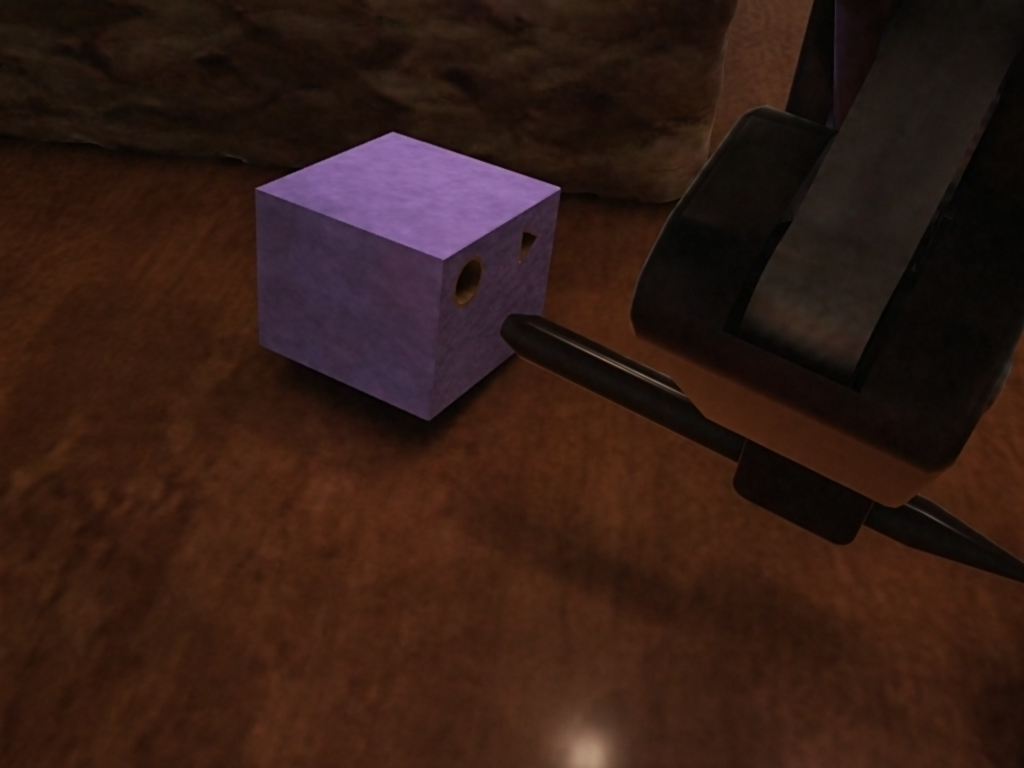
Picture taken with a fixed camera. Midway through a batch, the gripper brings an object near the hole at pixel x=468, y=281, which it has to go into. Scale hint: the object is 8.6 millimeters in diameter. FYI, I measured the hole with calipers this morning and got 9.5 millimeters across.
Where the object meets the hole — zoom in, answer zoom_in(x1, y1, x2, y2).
zoom_in(310, 210, 630, 530)
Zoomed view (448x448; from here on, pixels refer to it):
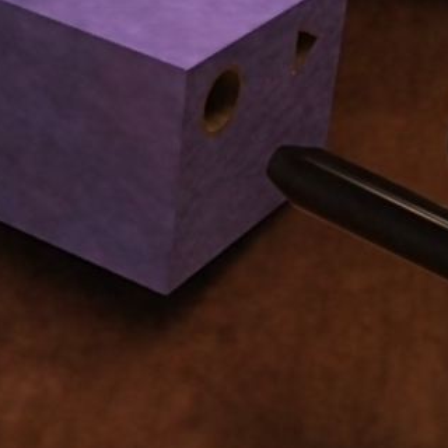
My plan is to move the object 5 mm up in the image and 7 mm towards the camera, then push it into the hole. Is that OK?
Not yet. That move goes the wrong way. Swing the object's rear end 3.7° up in the image, pivoting on its leading end. Move the object 5 mm up in the image and 7 mm away from the camera. Then slide it straight in.
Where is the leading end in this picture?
[276, 162]
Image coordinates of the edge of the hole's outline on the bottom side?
[209, 131]
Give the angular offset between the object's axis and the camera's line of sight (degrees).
68.5
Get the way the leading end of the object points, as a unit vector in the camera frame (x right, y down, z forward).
[-0.84, -0.42, 0.34]
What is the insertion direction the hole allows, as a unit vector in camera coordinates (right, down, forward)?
[-0.86, -0.36, 0.37]
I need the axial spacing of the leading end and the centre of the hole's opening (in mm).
15
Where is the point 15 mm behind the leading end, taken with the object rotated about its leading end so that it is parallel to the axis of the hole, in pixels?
[372, 200]
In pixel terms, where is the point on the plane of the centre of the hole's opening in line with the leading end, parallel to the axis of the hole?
[188, 127]
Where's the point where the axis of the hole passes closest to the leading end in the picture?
[308, 133]
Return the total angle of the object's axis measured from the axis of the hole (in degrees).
4.1
